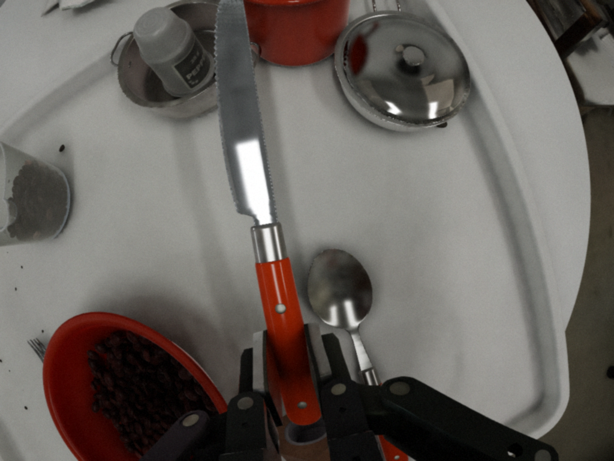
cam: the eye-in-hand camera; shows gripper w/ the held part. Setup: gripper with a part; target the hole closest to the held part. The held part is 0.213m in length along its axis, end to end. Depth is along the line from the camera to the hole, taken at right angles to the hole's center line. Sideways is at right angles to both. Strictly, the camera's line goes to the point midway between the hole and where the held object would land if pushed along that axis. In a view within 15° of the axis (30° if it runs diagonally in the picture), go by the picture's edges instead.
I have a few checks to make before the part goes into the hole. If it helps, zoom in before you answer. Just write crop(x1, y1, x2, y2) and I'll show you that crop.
crop(190, 271, 380, 461)
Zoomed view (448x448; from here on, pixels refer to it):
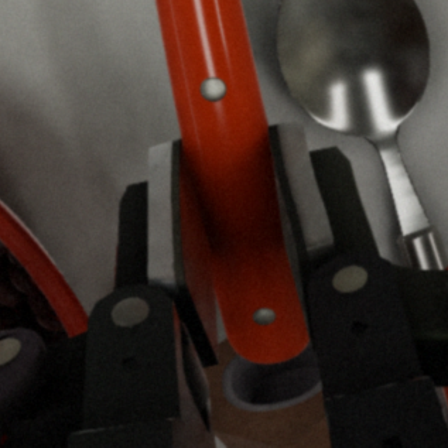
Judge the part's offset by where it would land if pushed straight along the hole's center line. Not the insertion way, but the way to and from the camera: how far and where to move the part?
6.6 mm farther from the camera
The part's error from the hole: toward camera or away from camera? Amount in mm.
Toward camera, 6.6 mm.
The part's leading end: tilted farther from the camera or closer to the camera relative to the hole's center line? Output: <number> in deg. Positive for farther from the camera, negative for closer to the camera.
-12
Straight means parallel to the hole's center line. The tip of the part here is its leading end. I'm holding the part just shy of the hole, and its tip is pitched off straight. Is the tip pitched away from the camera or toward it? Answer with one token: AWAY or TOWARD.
TOWARD
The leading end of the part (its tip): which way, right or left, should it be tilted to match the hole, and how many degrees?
Right, 15°
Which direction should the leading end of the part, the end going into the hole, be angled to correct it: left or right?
right
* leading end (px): [276, 355]
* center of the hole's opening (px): [276, 373]
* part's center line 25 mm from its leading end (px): [255, 267]
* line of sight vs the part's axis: 48 degrees
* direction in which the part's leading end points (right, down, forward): [0.17, 0.98, 0.14]
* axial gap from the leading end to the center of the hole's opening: 16.4 mm
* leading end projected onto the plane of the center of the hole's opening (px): [297, 387]
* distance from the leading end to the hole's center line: 6.9 mm
